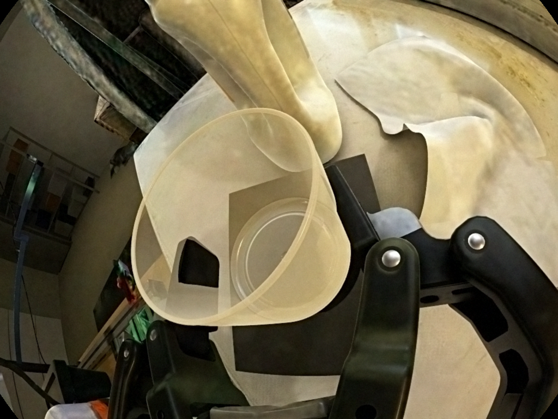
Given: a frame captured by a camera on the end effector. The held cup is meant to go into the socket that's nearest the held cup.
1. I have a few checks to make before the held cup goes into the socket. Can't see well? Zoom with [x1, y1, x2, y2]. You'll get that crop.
[130, 119, 430, 419]
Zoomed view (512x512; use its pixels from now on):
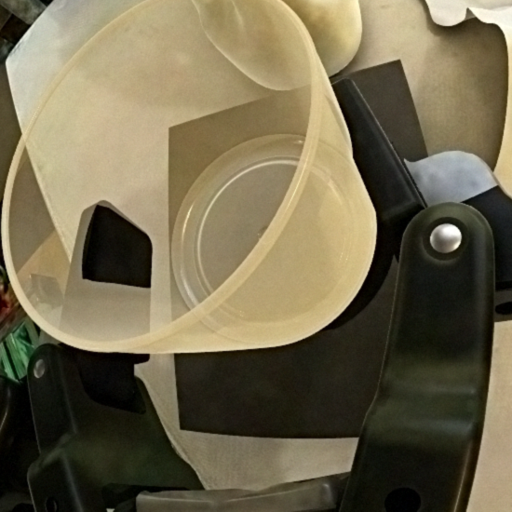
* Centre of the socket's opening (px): (290, 233)
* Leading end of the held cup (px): (268, 236)
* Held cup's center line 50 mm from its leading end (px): (153, 158)
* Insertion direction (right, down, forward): [0.41, 0.33, 0.85]
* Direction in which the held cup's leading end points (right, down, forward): [0.43, 0.43, 0.79]
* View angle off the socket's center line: 21.4°
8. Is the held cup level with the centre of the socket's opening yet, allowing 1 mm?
No
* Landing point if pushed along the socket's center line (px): (288, 244)
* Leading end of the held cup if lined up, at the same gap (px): (271, 225)
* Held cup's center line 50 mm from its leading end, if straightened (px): (153, 190)
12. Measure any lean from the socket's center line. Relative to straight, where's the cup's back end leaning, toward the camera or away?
It's leaning away from the camera.
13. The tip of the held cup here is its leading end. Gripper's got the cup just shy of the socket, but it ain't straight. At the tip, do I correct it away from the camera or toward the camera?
Away
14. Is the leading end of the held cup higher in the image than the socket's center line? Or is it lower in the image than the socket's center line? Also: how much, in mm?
Lower, 3.3 mm
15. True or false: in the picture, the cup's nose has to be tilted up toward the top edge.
True
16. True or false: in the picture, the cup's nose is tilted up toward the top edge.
False
